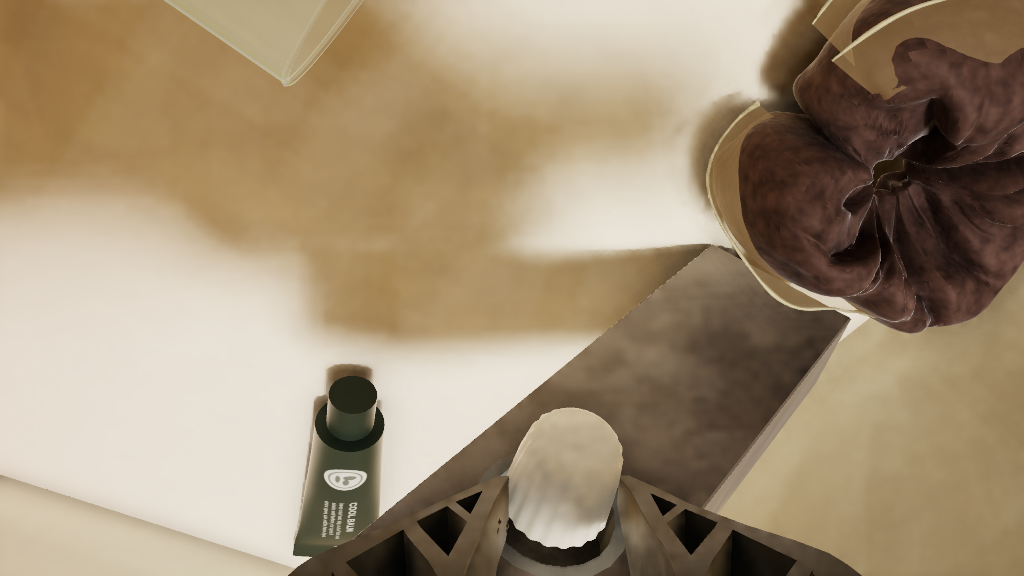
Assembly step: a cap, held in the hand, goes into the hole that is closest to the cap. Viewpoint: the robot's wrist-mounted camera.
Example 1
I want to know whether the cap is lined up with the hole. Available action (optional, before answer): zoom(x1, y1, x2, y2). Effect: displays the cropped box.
zoom(450, 350, 660, 560)
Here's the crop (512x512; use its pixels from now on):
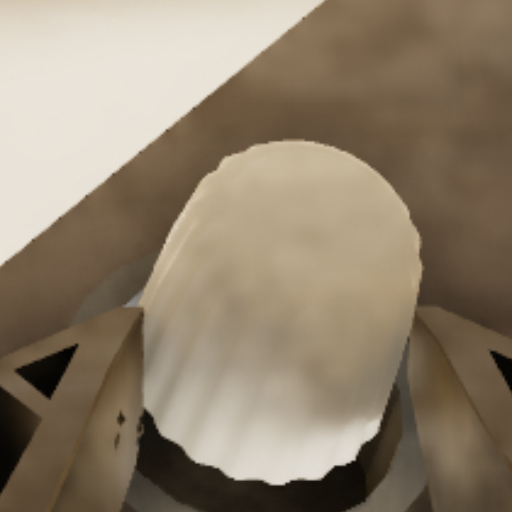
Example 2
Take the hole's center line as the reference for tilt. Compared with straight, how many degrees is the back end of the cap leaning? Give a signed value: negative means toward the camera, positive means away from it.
-4°
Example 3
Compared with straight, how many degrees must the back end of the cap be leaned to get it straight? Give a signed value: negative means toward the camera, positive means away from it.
+4°
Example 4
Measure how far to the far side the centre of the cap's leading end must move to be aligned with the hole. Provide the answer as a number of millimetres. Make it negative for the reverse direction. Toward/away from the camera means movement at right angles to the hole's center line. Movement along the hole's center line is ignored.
0.5
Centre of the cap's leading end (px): [257, 363]
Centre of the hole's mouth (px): [249, 390]
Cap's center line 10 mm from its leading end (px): [297, 260]
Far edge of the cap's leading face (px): [291, 263]
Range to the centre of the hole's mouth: 12.7 cm
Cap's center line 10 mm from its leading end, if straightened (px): [295, 248]
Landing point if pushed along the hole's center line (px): [246, 396]
